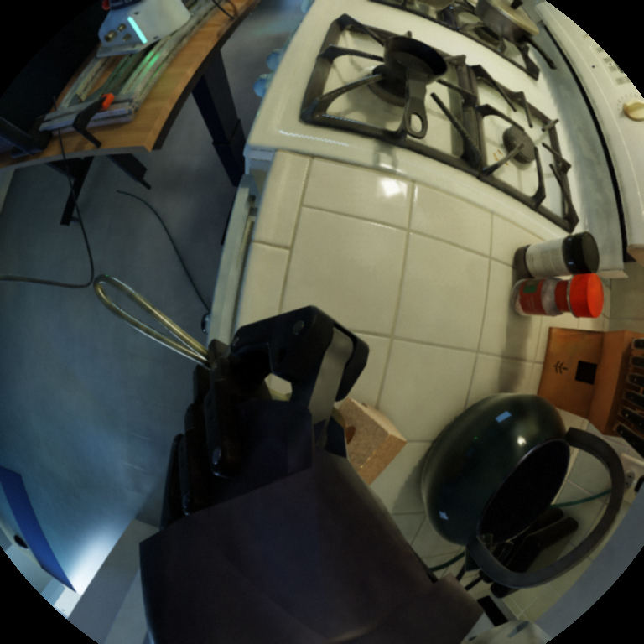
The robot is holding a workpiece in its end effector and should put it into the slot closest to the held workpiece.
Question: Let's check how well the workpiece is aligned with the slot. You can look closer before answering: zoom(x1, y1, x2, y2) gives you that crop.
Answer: zoom(220, 360, 370, 510)
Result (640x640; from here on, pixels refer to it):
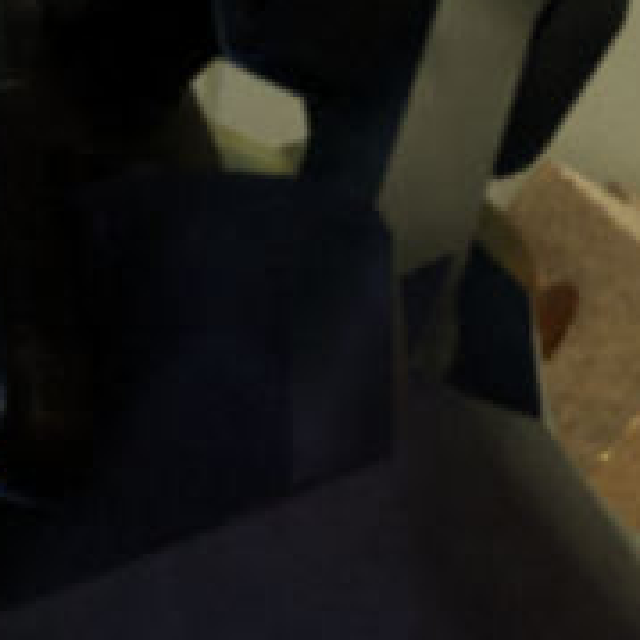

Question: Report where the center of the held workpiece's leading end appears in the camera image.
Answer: (528, 310)

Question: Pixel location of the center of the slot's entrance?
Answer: (514, 350)

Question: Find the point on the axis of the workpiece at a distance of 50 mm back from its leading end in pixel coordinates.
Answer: (297, 197)

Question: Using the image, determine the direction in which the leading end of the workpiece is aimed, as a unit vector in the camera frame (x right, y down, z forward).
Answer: [0.78, 0.54, 0.32]

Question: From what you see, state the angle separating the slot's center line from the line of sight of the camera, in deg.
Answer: 35°

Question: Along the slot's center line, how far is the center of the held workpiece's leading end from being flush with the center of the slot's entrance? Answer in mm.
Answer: 5.5 mm

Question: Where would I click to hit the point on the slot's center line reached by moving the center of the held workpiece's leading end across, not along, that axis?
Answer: (497, 344)

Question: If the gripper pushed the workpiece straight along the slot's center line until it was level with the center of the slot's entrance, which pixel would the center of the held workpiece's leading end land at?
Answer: (544, 316)

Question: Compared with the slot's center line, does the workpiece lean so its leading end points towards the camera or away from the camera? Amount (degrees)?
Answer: Towards, 20°

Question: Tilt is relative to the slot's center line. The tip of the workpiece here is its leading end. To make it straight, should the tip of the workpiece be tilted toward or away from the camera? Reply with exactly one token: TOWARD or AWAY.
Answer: AWAY

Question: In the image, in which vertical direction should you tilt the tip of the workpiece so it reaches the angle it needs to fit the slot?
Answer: Up

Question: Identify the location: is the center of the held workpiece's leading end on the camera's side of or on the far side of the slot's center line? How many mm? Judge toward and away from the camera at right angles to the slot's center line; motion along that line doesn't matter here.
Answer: Camera's side, 3.5 mm

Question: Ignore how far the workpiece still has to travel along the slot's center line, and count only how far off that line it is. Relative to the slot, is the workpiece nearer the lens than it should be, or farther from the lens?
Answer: Nearer
